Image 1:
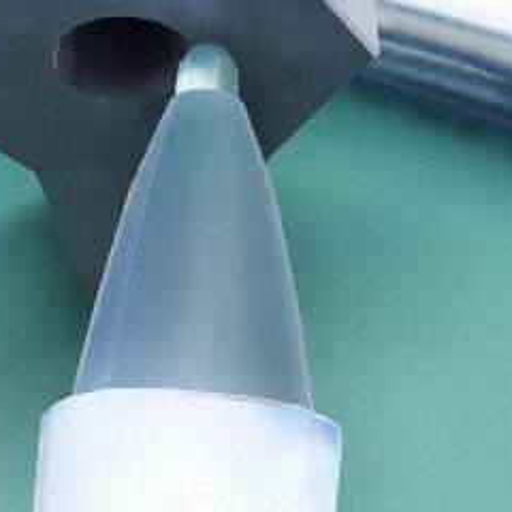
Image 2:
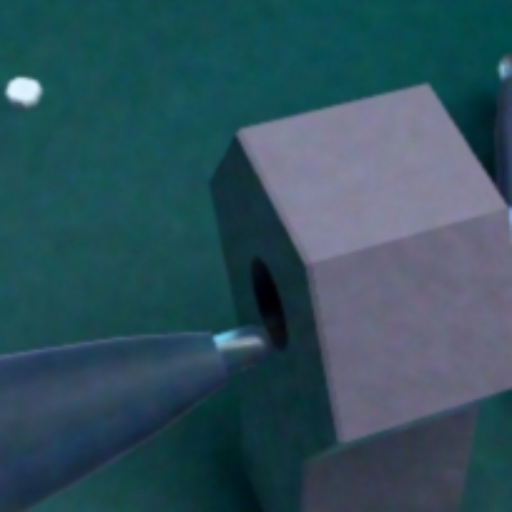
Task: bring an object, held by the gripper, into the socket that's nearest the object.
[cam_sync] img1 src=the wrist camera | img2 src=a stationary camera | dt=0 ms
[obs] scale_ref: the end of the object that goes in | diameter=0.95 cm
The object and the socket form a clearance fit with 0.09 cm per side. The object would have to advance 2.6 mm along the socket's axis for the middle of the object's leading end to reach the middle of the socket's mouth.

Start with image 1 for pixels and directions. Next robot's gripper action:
Swing the object's tail end 10 deg towards the camera, pivoting on its leading end. Shift the object 6.5 mm left and 4.2 mm away from the camera. Then guide it straight in.
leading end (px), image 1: [207, 51]
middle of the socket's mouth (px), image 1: [123, 59]
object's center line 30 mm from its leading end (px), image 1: [205, 387]
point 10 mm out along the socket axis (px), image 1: [120, 146]
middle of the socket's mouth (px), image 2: [269, 304]
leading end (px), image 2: [269, 337]
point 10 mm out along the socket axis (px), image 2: [180, 330]
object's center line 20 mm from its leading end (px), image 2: [85, 410]
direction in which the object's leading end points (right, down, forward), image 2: [0.90, -0.36, 0.24]
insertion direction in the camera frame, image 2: [0.89, -0.26, 0.38]
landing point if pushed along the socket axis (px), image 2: [292, 331]
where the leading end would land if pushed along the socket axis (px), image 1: [207, 30]
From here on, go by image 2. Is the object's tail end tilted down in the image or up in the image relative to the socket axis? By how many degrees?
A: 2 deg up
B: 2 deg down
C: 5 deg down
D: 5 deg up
C
